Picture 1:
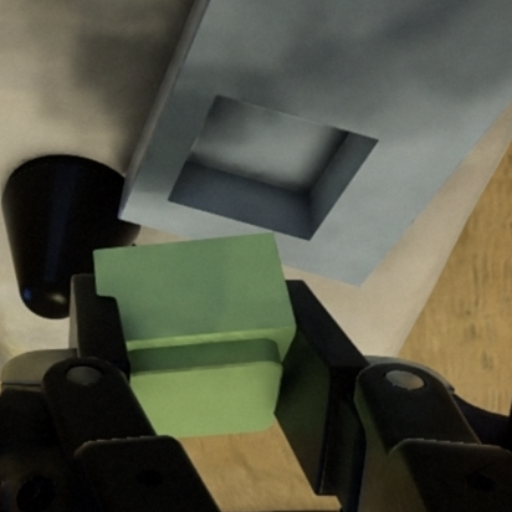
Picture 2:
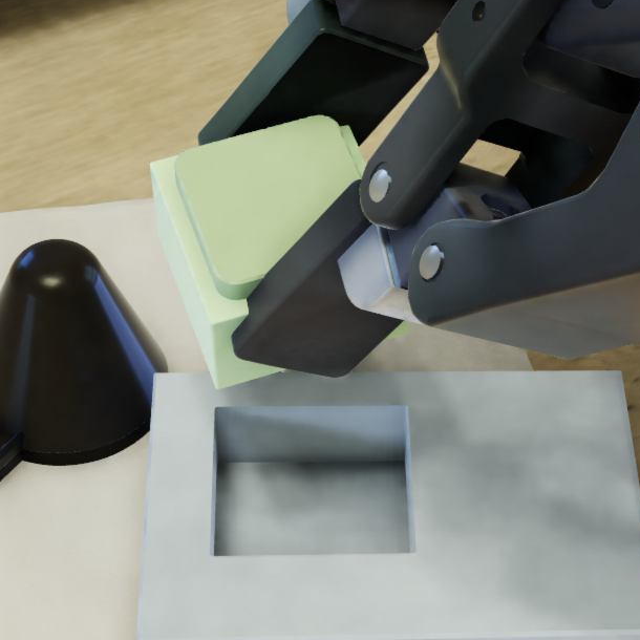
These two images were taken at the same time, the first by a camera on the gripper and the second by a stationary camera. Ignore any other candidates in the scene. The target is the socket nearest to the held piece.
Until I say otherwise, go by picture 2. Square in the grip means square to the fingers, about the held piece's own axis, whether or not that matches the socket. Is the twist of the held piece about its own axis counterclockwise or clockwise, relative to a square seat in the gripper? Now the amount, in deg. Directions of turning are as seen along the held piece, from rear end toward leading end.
counterclockwise, 9 degrees
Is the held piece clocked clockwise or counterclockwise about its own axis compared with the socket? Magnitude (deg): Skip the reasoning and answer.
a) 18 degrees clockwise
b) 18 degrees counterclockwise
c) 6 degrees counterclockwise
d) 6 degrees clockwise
b
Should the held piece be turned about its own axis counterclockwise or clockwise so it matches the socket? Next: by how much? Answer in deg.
clockwise, 18 degrees
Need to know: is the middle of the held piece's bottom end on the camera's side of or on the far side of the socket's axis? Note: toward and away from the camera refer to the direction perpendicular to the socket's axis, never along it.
far side
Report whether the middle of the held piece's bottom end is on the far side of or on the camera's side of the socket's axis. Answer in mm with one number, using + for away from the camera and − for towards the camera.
13
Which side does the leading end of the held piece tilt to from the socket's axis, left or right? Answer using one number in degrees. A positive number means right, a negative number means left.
1
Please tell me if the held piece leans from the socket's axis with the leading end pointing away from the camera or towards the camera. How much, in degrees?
away, 13 degrees
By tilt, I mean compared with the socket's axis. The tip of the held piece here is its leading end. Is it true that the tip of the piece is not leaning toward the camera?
Yes
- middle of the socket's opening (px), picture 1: (266, 172)
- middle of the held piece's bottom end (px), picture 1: (183, 289)
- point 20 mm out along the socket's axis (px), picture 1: (263, 244)
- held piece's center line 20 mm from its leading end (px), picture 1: (198, 384)
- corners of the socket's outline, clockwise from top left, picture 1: (216, 93), (379, 139), (309, 241), (166, 200)
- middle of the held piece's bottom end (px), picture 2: (281, 282)
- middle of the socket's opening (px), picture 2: (312, 477)
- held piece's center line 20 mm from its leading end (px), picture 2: (278, 210)
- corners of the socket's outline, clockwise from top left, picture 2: (214, 406), (408, 405), (416, 553), (209, 556)
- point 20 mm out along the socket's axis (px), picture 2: (313, 395)
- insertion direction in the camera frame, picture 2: [-0.08, 0.73, 0.68]
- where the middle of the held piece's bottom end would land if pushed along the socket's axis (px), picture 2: (282, 419)
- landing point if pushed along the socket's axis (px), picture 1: (196, 170)
